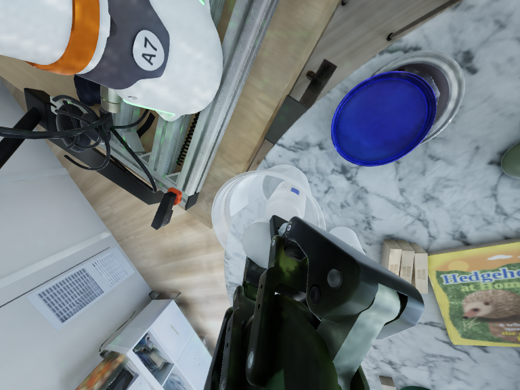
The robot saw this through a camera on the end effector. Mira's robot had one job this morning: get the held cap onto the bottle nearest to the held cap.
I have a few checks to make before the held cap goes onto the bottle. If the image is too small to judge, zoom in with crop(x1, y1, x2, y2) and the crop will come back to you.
crop(220, 180, 320, 280)
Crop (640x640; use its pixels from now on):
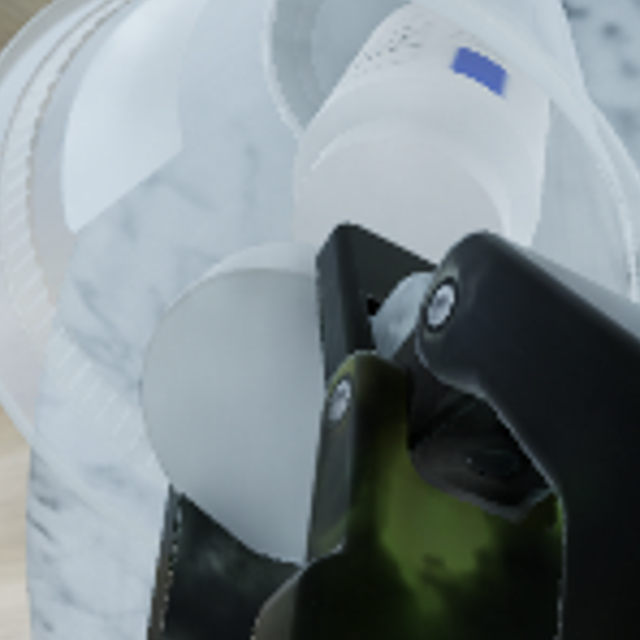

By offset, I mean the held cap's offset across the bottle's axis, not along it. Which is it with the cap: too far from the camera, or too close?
Too far from the camera, 9 mm.

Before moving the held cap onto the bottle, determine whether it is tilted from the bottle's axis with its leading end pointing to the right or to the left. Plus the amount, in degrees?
Right, 6 deg

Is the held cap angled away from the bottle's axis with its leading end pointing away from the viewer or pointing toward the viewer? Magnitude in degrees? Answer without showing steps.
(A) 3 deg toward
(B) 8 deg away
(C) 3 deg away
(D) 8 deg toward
B

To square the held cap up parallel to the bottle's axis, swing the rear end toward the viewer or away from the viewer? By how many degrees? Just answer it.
Away, 8 deg

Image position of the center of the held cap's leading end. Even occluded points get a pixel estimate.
[305, 382]

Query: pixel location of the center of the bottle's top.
[395, 240]

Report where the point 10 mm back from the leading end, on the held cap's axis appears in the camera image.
[285, 411]

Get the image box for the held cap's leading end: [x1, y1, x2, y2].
[173, 241, 451, 518]

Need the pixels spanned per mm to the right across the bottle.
5.4

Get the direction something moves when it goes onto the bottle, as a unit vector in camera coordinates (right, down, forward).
[0.30, -0.33, 0.89]

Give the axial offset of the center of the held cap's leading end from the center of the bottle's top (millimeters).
37 mm

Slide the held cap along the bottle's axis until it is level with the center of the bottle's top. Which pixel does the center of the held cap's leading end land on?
[353, 269]

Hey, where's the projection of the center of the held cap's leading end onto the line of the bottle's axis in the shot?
[354, 350]
